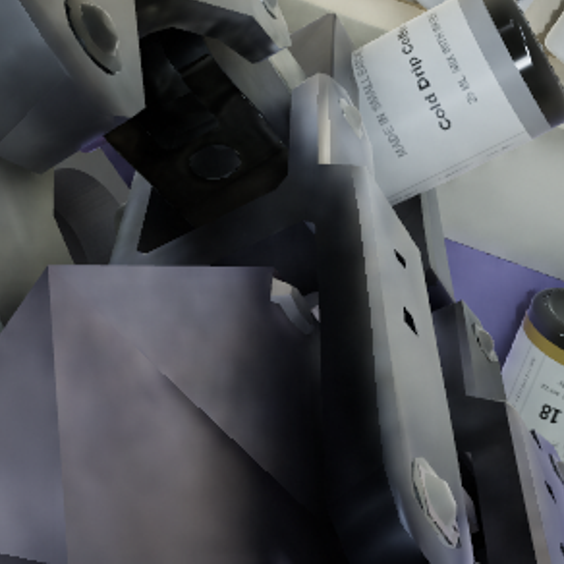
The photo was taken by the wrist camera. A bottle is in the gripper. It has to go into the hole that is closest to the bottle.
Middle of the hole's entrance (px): (89, 233)
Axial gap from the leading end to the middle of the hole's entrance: 9 mm
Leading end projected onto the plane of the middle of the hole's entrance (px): (105, 267)
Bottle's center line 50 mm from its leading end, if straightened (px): (406, 116)

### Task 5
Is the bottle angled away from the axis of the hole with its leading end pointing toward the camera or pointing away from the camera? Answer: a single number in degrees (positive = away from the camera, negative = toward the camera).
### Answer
-8

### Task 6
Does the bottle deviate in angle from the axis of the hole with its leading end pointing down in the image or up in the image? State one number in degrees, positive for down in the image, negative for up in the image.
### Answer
0
